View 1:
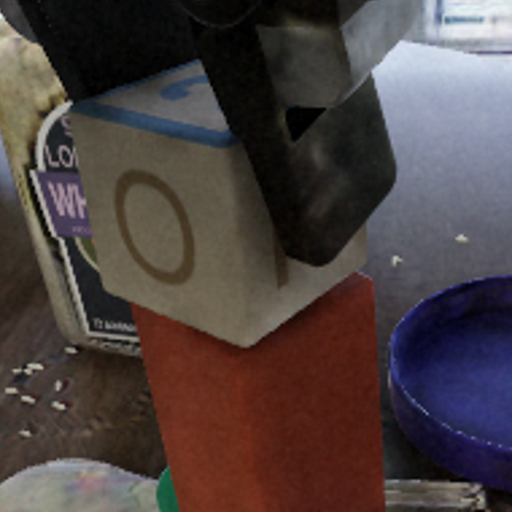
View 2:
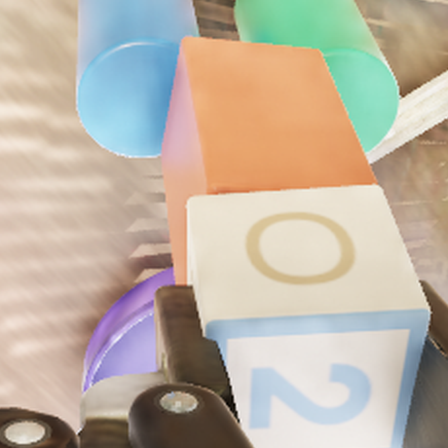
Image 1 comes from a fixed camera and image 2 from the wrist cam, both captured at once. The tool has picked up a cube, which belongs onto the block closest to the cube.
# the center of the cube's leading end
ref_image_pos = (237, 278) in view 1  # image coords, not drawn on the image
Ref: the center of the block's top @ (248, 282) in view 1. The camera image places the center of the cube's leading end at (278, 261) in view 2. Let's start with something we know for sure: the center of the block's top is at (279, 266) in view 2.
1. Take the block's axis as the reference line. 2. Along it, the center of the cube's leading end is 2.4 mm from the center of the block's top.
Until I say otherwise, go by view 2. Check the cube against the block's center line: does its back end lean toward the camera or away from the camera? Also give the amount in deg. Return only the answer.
Away, 3 deg

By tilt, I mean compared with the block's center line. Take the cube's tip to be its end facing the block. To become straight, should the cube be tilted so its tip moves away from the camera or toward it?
It should be tilted so its tip moves away from the camera.

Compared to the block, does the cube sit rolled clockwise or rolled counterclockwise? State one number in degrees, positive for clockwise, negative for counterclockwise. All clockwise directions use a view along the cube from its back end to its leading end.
-11

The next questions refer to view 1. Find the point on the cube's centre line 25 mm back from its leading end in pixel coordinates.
(221, 128)

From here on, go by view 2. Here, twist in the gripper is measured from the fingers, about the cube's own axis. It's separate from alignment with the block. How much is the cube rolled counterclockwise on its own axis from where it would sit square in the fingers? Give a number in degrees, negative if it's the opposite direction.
3

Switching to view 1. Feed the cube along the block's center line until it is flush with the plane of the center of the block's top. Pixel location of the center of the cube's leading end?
(239, 291)

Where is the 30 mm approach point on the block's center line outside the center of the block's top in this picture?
(224, 107)

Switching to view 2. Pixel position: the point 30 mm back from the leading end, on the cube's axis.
(311, 393)

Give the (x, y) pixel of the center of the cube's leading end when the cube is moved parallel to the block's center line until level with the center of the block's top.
(276, 252)

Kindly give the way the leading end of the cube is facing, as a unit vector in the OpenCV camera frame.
[0.02, -0.62, 0.78]

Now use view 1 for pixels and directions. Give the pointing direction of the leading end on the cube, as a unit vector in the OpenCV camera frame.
[0.05, 0.86, 0.51]

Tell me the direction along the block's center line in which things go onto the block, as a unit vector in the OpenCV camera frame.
[0.07, 0.83, 0.55]

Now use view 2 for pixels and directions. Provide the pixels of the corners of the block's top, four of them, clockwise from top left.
(208, 184), (390, 201), (342, 340), (178, 325)

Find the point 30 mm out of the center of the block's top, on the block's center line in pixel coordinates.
(309, 387)

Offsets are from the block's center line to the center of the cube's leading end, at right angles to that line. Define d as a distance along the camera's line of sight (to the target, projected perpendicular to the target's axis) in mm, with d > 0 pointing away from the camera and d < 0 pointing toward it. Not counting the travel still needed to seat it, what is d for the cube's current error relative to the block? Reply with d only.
-2.9

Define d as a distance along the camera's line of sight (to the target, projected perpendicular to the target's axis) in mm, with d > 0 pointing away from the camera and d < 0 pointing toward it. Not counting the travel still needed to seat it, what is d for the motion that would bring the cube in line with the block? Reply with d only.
2.9
